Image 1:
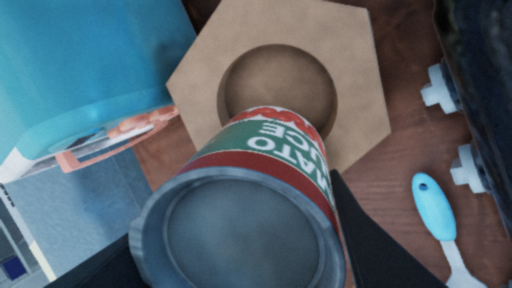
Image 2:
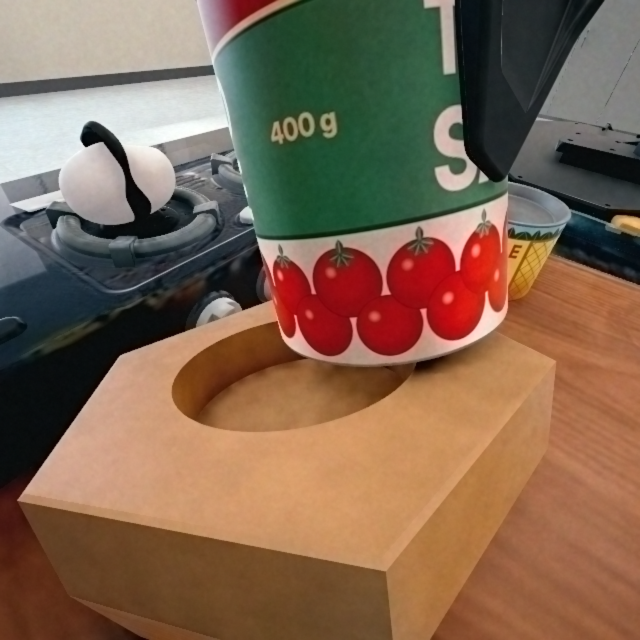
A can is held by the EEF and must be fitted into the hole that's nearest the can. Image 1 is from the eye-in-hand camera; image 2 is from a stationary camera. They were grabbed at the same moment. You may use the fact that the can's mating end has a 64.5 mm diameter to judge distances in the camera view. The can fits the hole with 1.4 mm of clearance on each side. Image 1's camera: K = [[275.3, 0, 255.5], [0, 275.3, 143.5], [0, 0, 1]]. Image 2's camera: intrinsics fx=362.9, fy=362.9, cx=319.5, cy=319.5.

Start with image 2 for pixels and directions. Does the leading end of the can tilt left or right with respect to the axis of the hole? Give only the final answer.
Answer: right
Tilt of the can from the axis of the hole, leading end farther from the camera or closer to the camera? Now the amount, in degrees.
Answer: farther, 2.3°
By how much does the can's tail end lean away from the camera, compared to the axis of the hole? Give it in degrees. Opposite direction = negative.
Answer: -2.3
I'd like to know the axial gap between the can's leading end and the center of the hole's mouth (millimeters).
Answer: 6.5 mm
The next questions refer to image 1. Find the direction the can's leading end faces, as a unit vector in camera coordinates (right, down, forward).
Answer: [0.17, -0.34, 0.93]
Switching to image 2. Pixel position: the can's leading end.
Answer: (386, 311)
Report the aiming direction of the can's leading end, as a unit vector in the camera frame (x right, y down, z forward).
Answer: [0.19, 0.91, 0.37]
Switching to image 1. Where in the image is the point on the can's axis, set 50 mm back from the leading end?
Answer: (253, 208)
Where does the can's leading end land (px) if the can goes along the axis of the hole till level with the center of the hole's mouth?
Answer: (270, 155)
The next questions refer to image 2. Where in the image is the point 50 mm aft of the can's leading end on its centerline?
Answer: (363, 127)
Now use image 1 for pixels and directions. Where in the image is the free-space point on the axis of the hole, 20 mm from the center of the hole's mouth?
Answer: (271, 119)
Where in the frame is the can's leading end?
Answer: (268, 160)
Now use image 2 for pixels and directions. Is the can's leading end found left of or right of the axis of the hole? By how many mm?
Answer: right, 28.1 mm
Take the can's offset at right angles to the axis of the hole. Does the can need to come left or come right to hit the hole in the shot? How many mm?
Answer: Left, 28.1 mm
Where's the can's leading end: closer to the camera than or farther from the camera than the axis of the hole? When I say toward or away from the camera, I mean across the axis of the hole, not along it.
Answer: farther
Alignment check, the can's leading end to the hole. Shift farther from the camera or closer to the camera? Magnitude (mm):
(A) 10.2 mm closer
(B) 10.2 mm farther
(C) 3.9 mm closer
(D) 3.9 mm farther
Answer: A
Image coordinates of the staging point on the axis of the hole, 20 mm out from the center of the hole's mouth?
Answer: (283, 288)
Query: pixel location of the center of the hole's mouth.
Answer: (295, 356)
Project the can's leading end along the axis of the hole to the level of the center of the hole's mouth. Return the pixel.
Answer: (388, 331)
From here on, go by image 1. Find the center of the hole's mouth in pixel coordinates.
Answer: (275, 108)
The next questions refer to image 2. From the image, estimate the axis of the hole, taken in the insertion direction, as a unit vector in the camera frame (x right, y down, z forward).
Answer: [0.13, 0.93, 0.34]
